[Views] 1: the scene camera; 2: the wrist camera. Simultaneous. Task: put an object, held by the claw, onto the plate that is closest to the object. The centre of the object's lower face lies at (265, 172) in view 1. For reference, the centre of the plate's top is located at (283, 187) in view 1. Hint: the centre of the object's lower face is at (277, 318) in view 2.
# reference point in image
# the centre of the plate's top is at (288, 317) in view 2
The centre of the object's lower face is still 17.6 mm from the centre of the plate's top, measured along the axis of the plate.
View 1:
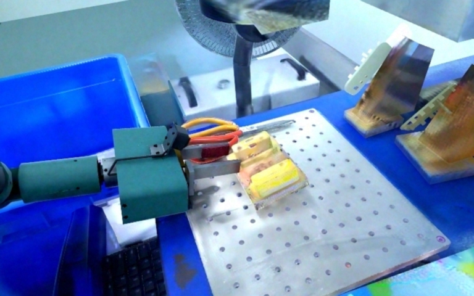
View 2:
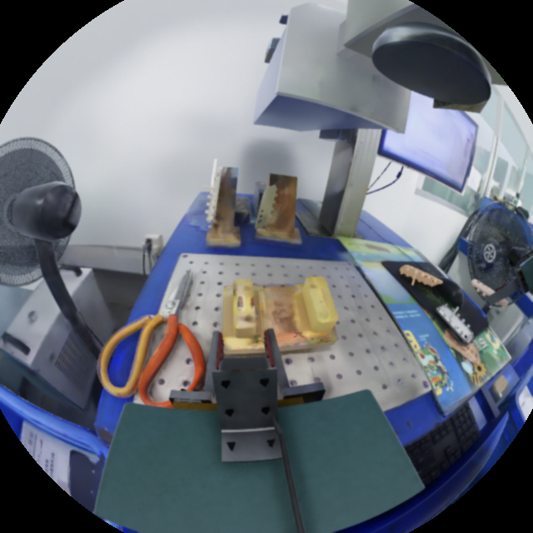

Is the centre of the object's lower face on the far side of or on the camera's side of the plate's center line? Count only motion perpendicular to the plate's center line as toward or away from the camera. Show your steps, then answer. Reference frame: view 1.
View 1: bottom at (265, 172), plate at (283, 187)
View 2: bottom at (277, 318), plate at (288, 317)
Let g be the gap along the axis, d the offset away from view 1's camera, and s the offset to the right in view 1
s ≈ -24.0 mm
In view 1 it looks 18.6 mm out along the axis: 0.7 g + 0.72 d + 0.03 s = 18.6
In view 2 it looks -10.4 mm across the axis (right is positive): -1.0 d + 0.03 s = -10.4
Solving: g = 17.6 mm, d = 9.7 mm
Answer: far side
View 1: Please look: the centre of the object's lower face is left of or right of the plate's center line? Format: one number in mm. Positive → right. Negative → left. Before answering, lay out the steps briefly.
Bottom at (265, 172), plate at (283, 187)
Gap along the axis ≈ 17.6 mm
Pushed straight on, it lands at (265, 181)
Its miss has a component of 17.5 px left
Scale that way ≈ 0.73 px/mm
Offset = 17.5 / 0.73 = 24.0 mm
Answer: -24.0
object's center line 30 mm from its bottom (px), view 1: (260, 156)
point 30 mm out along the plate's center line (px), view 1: (283, 171)
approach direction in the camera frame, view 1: [0.07, 0.77, 0.63]
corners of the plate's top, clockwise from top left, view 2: (180, 252), (351, 261), (433, 389), (127, 427)
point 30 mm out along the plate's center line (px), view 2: (293, 298)
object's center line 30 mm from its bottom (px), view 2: (280, 302)
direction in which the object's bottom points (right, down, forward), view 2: [-0.07, 0.70, 0.71]
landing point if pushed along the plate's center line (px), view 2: (274, 329)
